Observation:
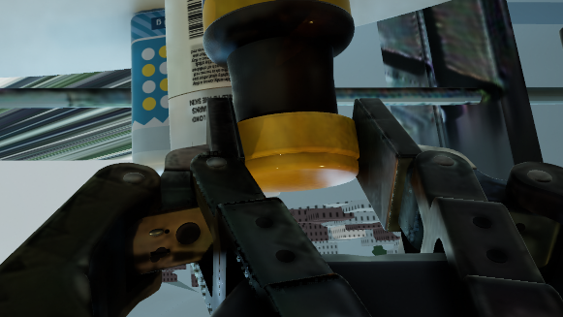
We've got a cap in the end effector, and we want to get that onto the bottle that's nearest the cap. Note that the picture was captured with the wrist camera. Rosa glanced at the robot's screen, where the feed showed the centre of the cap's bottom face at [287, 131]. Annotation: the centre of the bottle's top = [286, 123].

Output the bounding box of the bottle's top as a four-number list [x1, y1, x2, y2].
[234, 109, 338, 135]
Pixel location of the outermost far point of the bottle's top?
[287, 134]
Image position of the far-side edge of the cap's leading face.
[289, 147]
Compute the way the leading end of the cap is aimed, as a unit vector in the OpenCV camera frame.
[-0.04, -0.95, 0.30]
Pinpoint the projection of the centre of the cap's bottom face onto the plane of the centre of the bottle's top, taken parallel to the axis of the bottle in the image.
[286, 121]
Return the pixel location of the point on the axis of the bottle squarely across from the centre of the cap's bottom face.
[287, 133]
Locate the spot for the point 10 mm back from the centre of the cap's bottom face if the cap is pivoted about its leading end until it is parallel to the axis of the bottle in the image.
[290, 164]
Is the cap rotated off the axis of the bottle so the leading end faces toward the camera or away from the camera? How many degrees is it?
away, 2 deg
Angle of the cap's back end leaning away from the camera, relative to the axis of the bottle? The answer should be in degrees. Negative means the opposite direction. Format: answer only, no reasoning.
-2
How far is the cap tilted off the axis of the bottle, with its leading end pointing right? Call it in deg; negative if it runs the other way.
0
